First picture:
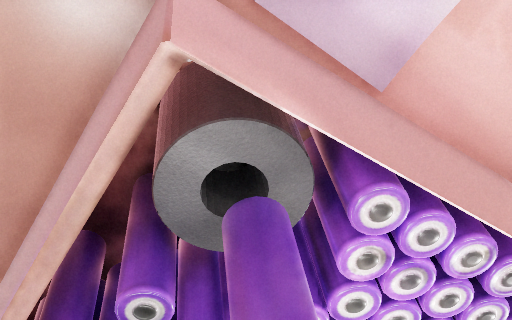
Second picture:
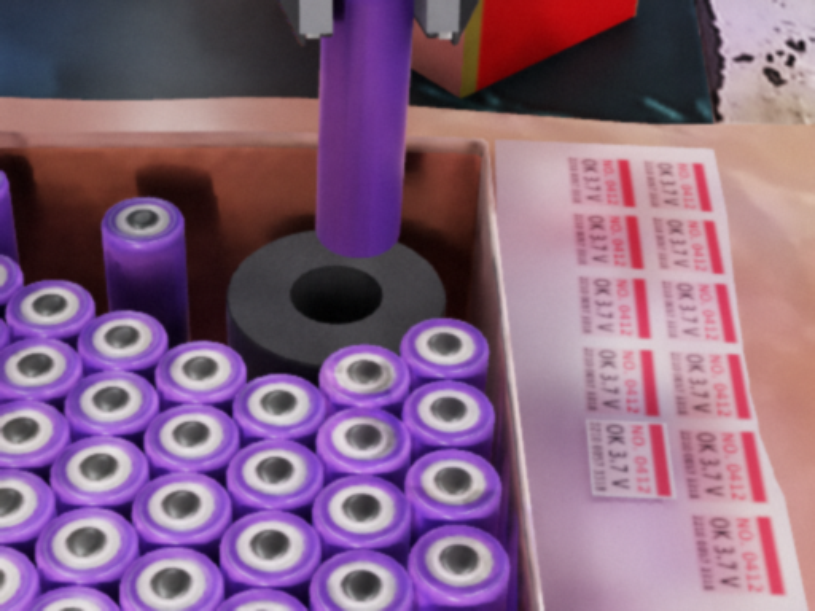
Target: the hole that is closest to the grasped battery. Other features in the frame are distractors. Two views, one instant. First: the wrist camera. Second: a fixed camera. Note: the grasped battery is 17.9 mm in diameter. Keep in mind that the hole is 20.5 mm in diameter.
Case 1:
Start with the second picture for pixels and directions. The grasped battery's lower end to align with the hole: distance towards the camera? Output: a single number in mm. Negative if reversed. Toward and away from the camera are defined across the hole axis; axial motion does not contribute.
-2
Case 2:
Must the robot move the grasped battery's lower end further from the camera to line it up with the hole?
yes
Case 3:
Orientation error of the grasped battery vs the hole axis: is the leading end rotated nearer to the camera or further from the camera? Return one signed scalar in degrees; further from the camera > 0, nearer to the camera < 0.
-1
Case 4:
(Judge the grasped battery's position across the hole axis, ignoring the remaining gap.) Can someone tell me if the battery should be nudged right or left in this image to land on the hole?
It should be nudged left.
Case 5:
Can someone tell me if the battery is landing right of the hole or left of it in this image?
It's landing right of it.
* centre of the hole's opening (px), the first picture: [234, 191]
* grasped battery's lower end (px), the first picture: [255, 222]
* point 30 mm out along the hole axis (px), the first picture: [244, 261]
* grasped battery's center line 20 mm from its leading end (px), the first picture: [265, 274]
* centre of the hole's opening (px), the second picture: [336, 294]
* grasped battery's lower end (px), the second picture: [357, 235]
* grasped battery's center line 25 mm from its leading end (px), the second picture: [362, 137]
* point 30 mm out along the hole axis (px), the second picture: [338, 184]
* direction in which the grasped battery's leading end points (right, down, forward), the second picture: [-0.06, 0.78, 0.63]
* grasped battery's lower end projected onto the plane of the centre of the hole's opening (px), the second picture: [355, 300]
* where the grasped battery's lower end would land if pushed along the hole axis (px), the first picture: [248, 183]
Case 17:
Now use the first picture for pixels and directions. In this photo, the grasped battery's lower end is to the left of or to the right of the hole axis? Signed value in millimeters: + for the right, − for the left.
4
